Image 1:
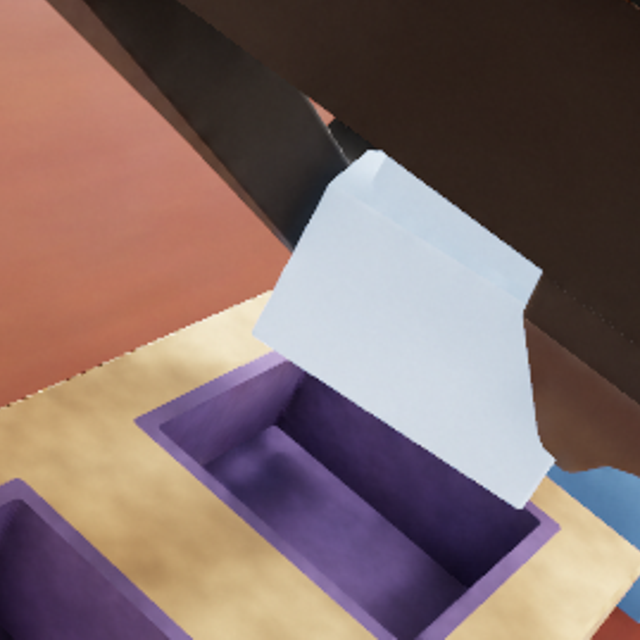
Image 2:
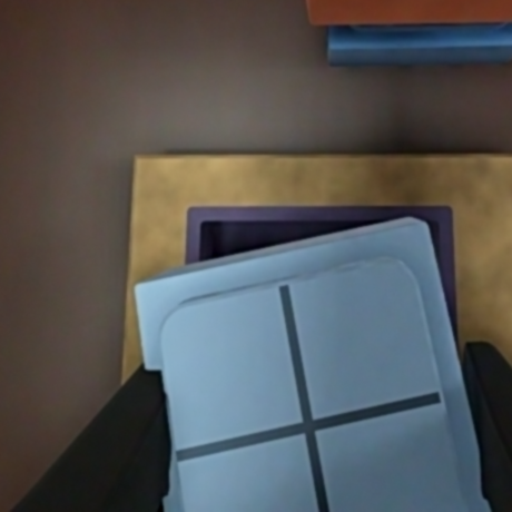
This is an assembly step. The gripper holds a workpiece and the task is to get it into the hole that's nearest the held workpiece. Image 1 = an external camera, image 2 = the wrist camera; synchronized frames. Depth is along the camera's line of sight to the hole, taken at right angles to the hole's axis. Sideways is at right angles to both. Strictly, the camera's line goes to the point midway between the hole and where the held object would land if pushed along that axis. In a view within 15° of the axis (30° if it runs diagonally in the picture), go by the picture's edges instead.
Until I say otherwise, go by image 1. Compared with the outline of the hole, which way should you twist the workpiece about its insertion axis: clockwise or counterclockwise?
Twist it clockwise.
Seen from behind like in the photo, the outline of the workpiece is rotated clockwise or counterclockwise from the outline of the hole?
counterclockwise
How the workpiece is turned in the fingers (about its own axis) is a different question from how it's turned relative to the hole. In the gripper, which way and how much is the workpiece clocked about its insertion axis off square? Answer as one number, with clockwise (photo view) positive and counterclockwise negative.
-12°
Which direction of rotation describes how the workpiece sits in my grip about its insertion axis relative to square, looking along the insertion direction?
Counterclockwise
